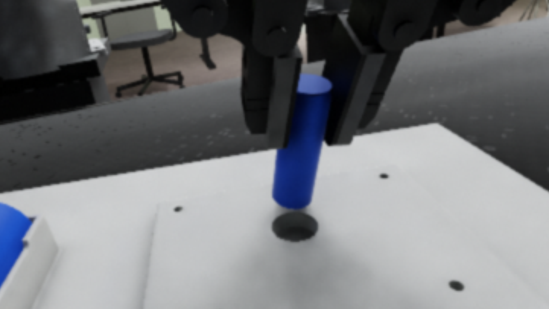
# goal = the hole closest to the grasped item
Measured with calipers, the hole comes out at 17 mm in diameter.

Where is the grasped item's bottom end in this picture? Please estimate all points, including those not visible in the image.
x=291, y=196
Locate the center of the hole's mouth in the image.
x=294, y=225
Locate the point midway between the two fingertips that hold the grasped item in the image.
x=304, y=114
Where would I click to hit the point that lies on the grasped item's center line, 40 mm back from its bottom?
x=304, y=108
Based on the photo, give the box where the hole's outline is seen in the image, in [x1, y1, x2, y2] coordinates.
[271, 212, 318, 241]
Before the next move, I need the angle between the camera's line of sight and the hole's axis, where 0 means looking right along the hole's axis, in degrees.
52°
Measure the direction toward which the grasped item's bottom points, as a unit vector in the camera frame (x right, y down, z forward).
[0.01, 0.81, 0.58]
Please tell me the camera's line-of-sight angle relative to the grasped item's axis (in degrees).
48°
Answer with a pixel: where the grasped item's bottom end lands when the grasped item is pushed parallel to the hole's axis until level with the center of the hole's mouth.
x=292, y=207
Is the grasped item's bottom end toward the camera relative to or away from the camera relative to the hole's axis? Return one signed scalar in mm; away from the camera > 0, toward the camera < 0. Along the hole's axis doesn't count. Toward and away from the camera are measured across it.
+11.4
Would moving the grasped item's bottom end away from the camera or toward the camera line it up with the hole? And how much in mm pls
Toward, 11.4 mm
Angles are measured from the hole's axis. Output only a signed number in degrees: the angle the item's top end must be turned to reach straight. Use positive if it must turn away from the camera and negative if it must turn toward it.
8
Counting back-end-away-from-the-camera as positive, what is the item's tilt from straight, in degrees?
-8 degrees
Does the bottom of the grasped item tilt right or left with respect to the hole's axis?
Left
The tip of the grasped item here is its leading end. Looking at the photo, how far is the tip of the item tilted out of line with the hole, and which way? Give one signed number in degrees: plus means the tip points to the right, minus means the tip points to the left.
-9°
